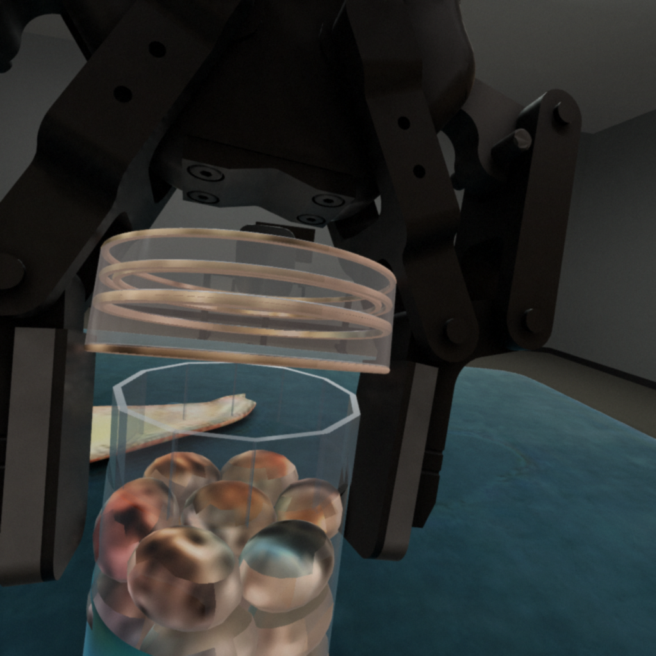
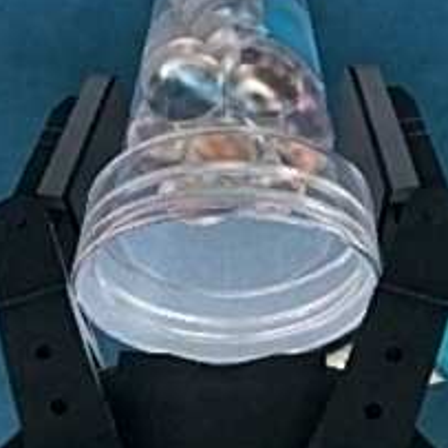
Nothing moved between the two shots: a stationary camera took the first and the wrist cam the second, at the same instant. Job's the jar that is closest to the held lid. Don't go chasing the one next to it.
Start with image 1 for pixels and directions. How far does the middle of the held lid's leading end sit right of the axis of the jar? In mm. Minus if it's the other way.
0
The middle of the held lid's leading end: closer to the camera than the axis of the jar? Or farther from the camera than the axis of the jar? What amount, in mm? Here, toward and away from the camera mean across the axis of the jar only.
5 mm closer
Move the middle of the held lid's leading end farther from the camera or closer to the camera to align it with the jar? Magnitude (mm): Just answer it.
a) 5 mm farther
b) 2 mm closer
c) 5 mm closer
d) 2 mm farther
a
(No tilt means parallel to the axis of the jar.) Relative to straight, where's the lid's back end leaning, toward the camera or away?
It's leaning away from the camera.
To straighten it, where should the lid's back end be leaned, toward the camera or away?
It should be leaned toward the camera.
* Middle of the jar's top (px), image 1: (243, 391)
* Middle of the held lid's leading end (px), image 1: (246, 363)
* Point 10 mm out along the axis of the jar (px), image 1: (248, 343)
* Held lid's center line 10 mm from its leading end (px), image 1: (250, 312)
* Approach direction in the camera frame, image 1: [-0.12, 0.98, 0.15]
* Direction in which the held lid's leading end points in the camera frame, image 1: [-0.08, 0.99, -0.09]
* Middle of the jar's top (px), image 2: (226, 217)
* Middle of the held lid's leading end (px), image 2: (230, 222)
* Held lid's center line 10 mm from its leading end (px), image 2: (229, 266)
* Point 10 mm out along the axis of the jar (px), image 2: (227, 250)
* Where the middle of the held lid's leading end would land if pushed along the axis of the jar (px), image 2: (229, 200)
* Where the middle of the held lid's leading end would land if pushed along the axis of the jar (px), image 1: (242, 398)
